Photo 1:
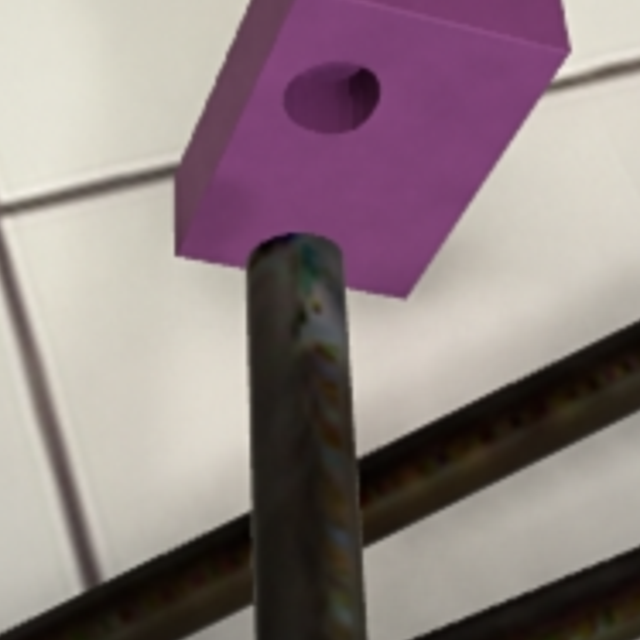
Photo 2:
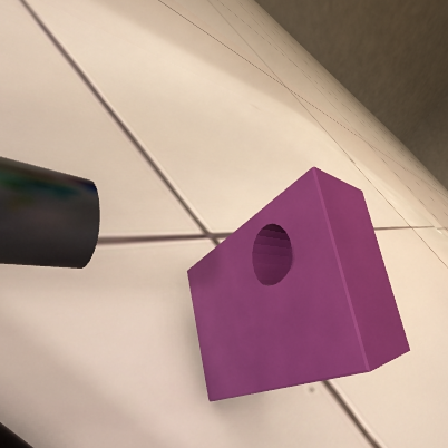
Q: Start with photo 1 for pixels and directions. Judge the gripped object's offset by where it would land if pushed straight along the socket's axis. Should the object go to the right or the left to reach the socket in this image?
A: The right
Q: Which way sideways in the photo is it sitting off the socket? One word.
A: left
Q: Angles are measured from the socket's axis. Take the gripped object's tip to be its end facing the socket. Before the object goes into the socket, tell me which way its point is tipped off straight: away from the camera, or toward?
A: Away
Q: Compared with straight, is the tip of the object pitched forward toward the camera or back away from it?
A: The tip is pitched back away from the camera.
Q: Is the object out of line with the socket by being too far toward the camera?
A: No
